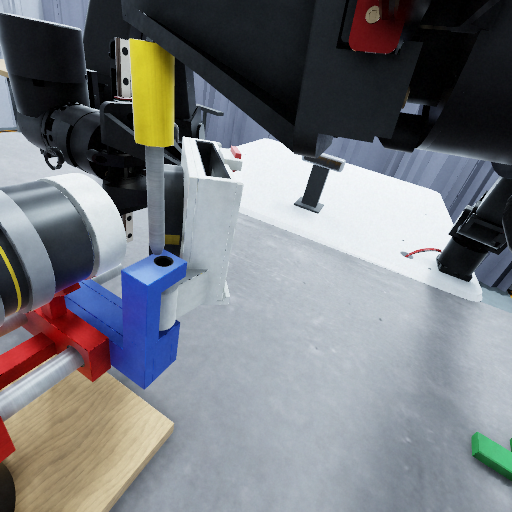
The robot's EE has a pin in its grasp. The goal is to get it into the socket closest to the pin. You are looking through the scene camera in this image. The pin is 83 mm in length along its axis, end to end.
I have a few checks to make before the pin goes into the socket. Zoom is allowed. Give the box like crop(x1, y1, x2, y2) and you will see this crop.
crop(90, 190, 200, 300)
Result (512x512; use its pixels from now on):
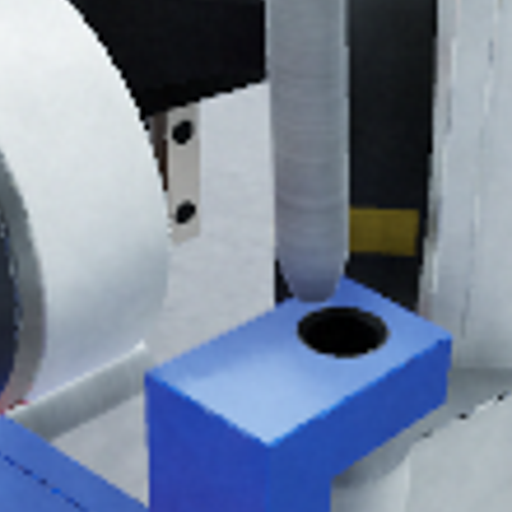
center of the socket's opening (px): (343, 331)
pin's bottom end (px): (313, 295)
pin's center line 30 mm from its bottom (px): (305, 18)
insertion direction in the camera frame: [-0.21, 0.83, 0.52]
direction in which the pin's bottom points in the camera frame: [-0.15, 0.84, 0.52]
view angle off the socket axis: 55 degrees
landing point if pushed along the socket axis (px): (312, 316)
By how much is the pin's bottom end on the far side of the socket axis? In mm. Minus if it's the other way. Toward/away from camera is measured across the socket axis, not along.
+2.5
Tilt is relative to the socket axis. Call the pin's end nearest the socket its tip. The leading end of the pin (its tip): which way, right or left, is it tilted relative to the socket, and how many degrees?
Right, 3°
